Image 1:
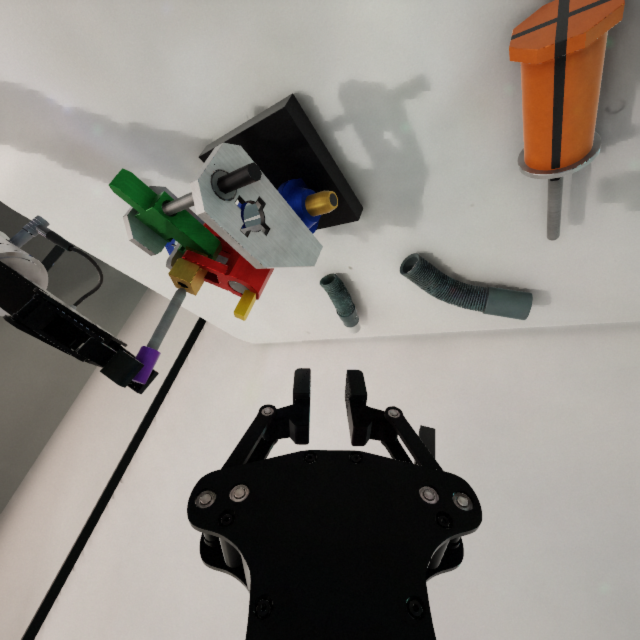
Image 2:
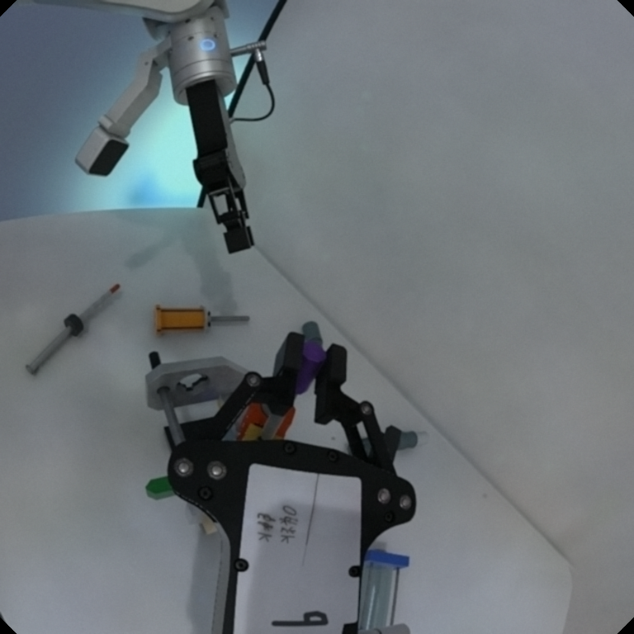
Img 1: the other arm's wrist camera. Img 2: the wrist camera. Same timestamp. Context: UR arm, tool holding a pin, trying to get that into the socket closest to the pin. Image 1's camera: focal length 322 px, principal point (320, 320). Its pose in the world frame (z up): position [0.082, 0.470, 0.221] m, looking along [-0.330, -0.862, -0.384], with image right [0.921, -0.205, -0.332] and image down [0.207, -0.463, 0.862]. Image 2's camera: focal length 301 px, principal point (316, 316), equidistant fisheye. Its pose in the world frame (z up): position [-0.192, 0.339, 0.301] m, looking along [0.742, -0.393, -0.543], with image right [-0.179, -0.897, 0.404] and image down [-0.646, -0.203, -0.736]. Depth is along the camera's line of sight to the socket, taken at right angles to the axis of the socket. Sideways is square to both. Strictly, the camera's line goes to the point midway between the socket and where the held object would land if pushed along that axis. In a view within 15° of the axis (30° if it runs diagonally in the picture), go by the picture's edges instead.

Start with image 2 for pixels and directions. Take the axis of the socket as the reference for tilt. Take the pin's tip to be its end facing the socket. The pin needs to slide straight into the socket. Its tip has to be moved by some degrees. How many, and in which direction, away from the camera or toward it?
3 degrees, away from the camera.
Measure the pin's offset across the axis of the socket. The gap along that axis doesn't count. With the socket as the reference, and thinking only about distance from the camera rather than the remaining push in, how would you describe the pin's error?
Further from the camera than the target
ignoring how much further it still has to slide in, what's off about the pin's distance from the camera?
it's too far
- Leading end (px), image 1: (183, 289)
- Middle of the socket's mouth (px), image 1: (182, 285)
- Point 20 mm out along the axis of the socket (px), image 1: (169, 306)
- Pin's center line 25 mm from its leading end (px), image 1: (168, 316)
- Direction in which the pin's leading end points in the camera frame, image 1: [0.27, -0.88, 0.40]
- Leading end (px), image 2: (265, 437)
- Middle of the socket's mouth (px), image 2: (263, 442)
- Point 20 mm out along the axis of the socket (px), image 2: (272, 427)
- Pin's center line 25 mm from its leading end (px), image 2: (277, 415)
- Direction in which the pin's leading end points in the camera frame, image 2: [-0.40, 0.78, 0.49]
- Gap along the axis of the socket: 0.3 cm
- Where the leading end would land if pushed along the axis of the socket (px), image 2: (264, 439)
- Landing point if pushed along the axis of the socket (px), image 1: (185, 286)
